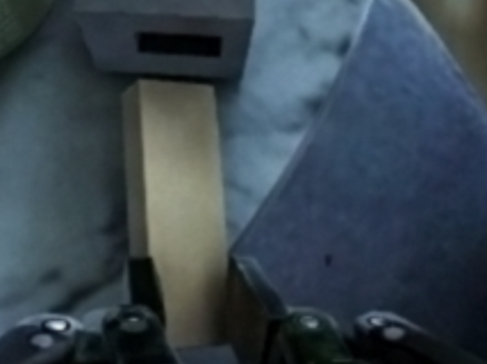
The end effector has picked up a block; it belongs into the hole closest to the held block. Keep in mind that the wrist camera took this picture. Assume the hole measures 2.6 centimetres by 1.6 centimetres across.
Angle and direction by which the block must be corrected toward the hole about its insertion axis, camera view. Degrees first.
26° counterclockwise
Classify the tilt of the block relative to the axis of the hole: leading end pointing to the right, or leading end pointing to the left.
left
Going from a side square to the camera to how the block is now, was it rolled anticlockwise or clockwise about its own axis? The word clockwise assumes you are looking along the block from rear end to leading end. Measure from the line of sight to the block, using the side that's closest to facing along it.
clockwise
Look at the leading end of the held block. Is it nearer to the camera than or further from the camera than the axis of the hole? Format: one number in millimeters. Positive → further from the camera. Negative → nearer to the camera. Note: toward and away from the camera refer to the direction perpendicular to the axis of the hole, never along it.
2.8
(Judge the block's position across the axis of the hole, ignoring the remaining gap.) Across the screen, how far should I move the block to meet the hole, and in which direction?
2.5 mm to the right
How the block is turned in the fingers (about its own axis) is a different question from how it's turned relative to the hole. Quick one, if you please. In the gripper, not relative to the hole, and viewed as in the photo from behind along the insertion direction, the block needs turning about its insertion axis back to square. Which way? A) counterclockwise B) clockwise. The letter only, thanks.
A
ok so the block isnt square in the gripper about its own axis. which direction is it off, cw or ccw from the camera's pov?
cw
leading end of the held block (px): [167, 89]
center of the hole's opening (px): [178, 44]
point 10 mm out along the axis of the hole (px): [176, 75]
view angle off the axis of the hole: 66°
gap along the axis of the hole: 13.6 mm
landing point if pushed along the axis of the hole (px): [170, 47]
